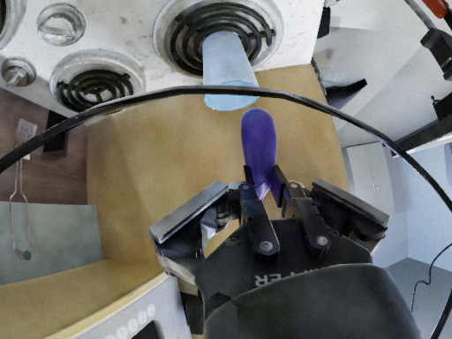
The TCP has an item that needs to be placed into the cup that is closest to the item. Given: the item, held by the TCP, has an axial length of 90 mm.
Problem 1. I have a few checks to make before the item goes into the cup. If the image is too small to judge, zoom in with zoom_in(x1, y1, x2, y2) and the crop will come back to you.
zoom_in(150, 30, 340, 220)
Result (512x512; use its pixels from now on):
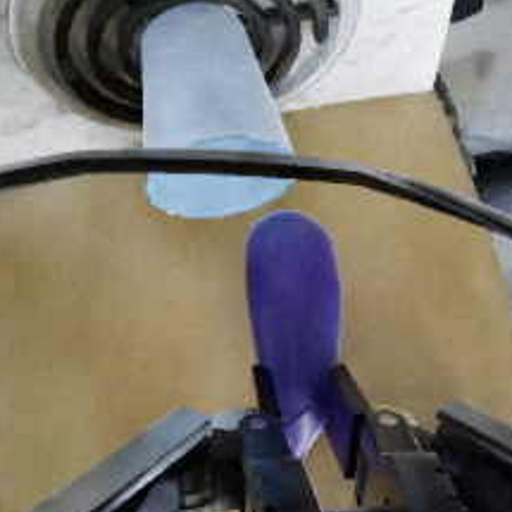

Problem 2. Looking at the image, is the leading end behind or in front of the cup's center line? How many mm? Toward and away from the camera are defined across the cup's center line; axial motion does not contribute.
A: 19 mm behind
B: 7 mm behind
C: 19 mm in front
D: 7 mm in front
A

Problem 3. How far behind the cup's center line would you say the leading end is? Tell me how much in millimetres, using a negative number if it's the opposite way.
19

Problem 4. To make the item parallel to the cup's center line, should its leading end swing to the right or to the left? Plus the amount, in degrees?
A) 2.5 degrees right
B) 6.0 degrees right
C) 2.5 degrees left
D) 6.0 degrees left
D

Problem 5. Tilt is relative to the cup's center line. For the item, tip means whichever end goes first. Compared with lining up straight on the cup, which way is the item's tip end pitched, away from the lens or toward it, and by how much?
Toward the lens, 10.2°

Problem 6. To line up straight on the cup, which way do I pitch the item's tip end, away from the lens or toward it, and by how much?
Away from the lens, 10.2°
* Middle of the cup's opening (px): (222, 182)
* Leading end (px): (284, 211)
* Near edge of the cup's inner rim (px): (209, 141)
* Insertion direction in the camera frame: [-0.15, -0.97, 0.18]
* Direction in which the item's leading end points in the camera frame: [-0.07, -1.00, -0.02]
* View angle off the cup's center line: 59.3 degrees
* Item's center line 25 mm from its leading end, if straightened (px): (299, 279)
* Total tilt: 11.8 degrees
